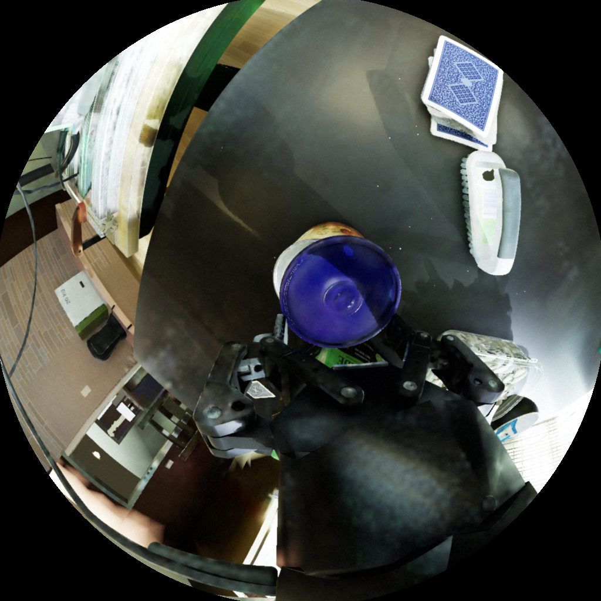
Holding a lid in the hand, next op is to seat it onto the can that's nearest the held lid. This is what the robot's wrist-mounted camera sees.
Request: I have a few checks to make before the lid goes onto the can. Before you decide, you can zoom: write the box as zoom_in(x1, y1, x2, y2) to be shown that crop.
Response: zoom_in(210, 120, 500, 410)
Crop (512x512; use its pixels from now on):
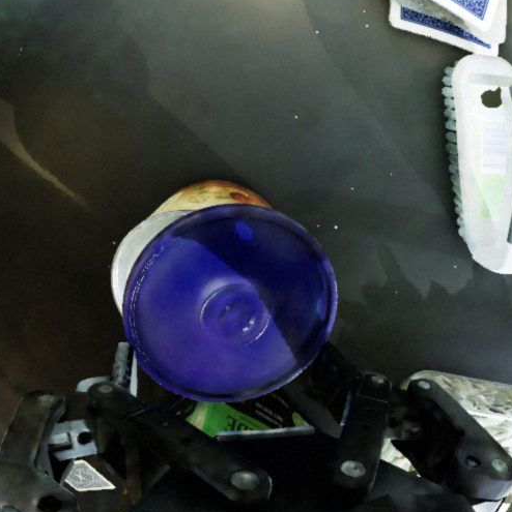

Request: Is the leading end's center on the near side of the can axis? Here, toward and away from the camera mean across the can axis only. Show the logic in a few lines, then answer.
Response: Leading end at (232, 311), can at (193, 297)
Gap along the axis ≈ 19.4 mm
Pushed straight on, it lands at (239, 288)
Its miss has a component of 26.0 px to the near side
Scale that way ≈ 1.81 px/mm
Offset = 26.0 / 1.81 = 14.4 mm
=> Yes

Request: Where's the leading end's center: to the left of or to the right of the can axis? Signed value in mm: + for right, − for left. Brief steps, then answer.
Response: Leading end at (232, 311), can at (193, 297)
Gap along the axis ≈ 19.4 mm
Pushed straight on, it lands at (239, 288)
Its miss has a component of 39.2 px right
Scale that way ≈ 2.15 px/mm
Offset = 39.2 / 2.15 = 18.2 mm
=> 18.2

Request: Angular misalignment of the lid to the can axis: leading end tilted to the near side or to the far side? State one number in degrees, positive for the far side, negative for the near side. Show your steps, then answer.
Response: Leading end at (232, 311)
10 mm back along its center line: (237, 323)
If it were straight, that would be at (228, 325)
The difference has a component of 4.0 px to the near side
At about 2.09 px/mm, that's 4.0 / 2.09 = 1.9 mm
Its back end leans asin(1.9 / 10) = 11° that way, so its leading end points to the far side
=> 11

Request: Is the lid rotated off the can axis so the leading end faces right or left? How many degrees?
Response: Left, 17°

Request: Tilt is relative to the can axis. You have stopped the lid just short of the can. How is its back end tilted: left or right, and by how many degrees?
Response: Right, 17°

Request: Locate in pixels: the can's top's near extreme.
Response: (221, 216)

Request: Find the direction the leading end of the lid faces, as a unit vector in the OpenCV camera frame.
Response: [-0.01, -0.48, 0.88]

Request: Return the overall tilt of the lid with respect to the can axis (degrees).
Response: 20°
